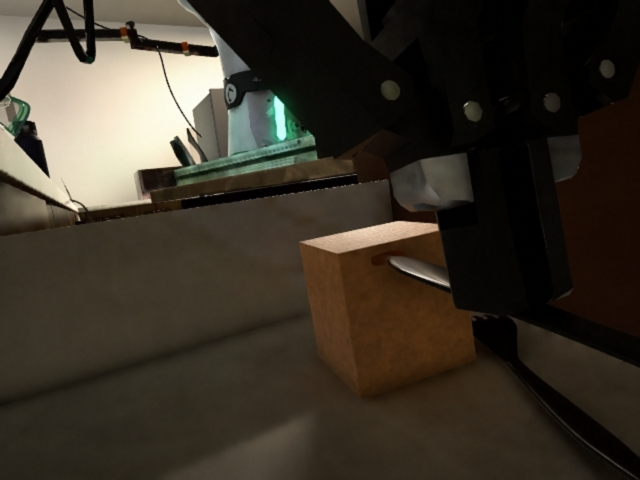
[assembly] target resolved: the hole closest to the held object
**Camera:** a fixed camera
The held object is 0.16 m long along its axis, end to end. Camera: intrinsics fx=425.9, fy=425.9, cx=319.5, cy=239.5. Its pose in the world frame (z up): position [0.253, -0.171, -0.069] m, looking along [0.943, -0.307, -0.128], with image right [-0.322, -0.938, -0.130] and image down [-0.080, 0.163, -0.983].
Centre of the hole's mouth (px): x=387, y=258
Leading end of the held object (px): x=393, y=259
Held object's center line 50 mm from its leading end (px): x=474, y=289
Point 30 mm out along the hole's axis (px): x=430, y=268
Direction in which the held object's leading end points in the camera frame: [-0.29, -0.12, 0.95]
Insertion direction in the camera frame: [-0.32, -0.08, 0.94]
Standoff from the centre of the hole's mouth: 5.0 mm
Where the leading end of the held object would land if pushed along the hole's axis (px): x=387, y=258
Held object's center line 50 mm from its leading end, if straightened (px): x=479, y=281

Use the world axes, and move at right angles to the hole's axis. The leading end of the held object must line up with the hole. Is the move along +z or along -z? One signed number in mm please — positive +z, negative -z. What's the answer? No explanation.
0.0

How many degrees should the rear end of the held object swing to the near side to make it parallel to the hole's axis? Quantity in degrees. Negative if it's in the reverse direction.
-1

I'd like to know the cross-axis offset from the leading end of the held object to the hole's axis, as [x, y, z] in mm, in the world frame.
[0.0, -0.4, 0.0]

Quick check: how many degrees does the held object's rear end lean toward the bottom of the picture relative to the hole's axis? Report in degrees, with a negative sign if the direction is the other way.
3

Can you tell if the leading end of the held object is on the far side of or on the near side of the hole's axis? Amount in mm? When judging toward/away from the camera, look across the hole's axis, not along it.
Near side, 0.4 mm

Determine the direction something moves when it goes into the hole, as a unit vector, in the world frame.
[1.00, 0.00, 0.00]

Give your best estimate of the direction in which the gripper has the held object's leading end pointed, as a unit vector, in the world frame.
[1.00, -0.04, 0.04]
